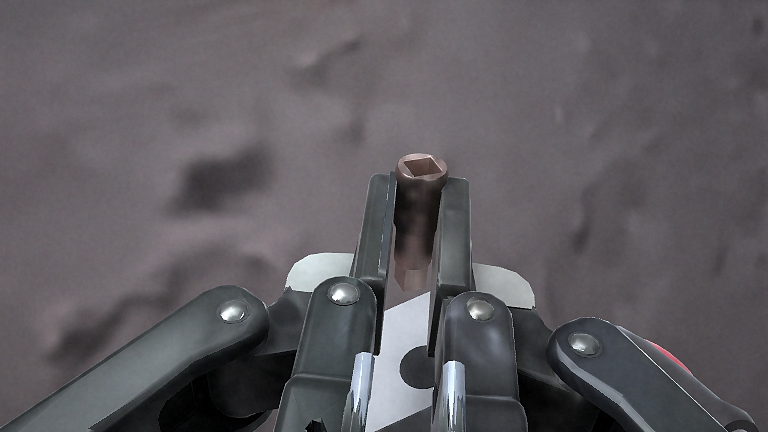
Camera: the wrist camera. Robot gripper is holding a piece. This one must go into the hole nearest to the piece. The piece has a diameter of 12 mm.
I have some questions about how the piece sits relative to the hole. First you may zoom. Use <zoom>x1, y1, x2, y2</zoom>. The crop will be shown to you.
<zoom>260, 80, 570, 390</zoom>
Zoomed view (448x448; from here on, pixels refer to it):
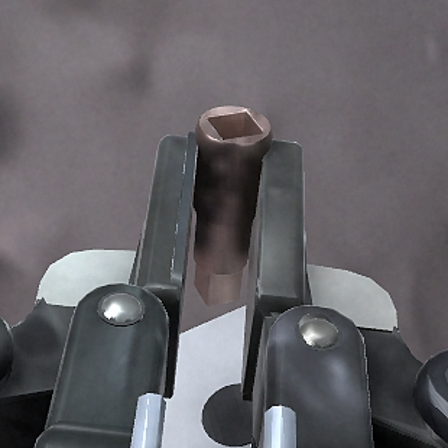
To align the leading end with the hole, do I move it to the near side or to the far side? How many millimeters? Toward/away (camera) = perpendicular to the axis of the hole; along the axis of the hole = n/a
10.5 mm to the near side
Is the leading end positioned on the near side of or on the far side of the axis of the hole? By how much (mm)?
10.5 mm to the far side
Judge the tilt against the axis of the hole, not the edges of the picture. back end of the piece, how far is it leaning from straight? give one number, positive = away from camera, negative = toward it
+7°
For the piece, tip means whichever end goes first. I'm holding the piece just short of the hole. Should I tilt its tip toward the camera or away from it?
Away from the camera.
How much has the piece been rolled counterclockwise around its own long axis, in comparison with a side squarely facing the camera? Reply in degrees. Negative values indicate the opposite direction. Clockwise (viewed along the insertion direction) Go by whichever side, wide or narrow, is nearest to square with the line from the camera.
27
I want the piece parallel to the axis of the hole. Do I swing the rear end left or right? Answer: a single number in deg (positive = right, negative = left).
-17
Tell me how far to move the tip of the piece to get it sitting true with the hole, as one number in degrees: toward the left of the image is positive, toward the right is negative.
-17°
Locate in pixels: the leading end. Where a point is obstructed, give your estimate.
[216, 293]
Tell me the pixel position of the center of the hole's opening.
[237, 414]
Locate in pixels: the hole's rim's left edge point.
[202, 424]
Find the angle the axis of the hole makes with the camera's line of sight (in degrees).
33
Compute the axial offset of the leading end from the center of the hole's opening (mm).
21.4
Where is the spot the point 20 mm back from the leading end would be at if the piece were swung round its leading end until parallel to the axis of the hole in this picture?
[194, 214]
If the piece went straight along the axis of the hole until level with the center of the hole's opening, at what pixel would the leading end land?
[236, 364]
